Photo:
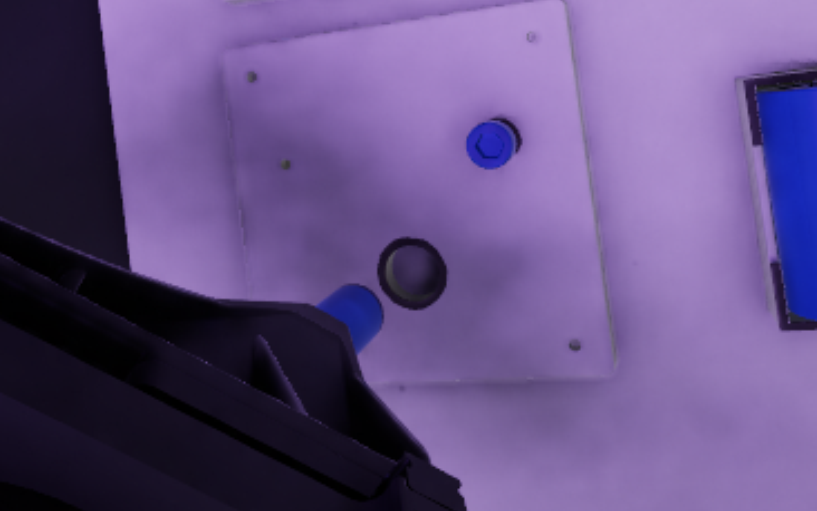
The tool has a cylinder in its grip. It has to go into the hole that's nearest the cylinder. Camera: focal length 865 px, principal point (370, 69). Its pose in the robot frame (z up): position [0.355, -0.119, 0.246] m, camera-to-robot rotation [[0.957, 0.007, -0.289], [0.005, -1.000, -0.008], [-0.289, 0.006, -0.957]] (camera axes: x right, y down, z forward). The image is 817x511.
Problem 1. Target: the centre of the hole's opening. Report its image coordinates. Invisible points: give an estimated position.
(412, 273)
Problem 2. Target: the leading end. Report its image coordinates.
(355, 312)
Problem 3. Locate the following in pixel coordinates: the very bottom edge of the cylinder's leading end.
(355, 342)
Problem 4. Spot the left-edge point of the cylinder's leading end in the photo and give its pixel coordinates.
(327, 310)
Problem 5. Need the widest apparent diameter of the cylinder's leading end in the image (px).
61
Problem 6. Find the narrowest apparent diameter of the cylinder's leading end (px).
54
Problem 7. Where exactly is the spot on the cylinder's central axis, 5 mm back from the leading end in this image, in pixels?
(349, 318)
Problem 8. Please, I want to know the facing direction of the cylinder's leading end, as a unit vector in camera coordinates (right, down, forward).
[0.31, -0.02, 0.95]
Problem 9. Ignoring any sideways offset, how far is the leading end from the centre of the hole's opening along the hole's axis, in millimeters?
32.9 mm
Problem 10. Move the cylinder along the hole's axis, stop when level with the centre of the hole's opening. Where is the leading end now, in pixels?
(388, 283)
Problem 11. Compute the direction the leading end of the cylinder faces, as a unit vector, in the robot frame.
[0.02, 0.01, -1.00]
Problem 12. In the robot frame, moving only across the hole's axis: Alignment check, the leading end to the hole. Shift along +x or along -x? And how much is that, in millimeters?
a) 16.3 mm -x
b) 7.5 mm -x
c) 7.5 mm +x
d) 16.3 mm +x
c
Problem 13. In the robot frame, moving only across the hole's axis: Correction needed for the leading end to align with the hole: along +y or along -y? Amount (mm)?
3.5 mm +y
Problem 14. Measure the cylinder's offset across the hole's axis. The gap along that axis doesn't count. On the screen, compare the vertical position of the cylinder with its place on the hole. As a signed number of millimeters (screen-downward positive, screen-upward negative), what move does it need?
-3.5 mm
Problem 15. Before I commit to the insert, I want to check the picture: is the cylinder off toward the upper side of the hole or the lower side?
It's off toward the lower side in the picture.
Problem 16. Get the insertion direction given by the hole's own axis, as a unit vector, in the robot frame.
[0.00, 0.00, -1.00]
